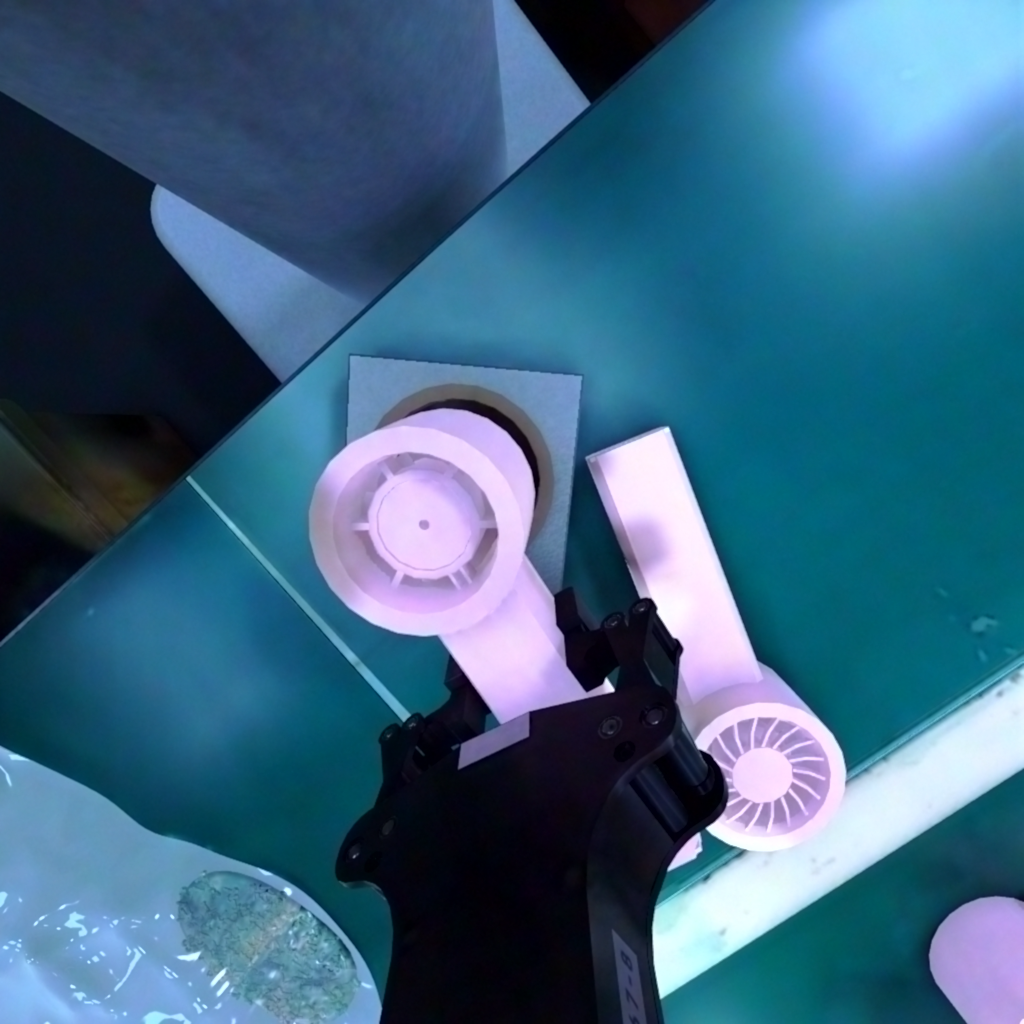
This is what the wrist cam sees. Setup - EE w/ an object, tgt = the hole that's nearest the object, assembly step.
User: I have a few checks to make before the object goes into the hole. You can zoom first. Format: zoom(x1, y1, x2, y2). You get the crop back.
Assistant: zoom(270, 340, 570, 640)
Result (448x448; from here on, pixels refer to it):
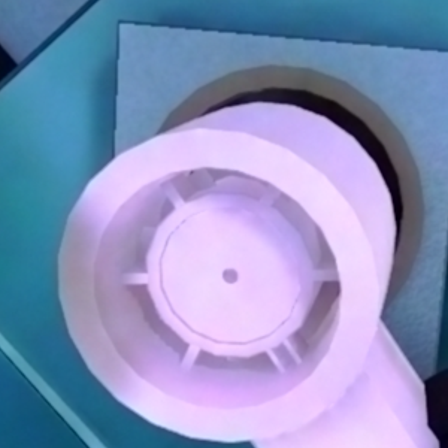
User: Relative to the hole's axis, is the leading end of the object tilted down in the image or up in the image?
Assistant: Up
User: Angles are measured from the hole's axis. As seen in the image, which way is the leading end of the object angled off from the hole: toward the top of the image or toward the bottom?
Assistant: top
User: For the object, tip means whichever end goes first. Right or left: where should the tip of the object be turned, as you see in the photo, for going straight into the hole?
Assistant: left
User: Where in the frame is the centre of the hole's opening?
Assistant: (279, 213)
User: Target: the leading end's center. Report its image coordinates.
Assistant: (268, 230)
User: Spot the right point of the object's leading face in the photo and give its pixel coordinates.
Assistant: (396, 233)
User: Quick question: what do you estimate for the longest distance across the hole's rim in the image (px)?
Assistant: 249
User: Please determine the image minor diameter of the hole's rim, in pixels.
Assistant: 243
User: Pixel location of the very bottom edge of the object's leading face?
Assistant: (273, 350)
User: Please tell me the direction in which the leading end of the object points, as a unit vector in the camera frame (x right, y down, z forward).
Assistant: [0.11, -0.27, 0.96]
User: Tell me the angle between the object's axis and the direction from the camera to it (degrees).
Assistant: 18
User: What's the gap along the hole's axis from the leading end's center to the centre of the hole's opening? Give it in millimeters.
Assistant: Hard to tell from nearly end-on: probably 16 to 41 mm. A side view would settle it.
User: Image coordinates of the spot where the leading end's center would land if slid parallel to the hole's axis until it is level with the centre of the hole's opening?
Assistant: (281, 217)
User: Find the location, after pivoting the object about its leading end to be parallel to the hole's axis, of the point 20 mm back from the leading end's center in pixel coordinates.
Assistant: (256, 243)
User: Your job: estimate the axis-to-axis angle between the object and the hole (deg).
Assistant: 7
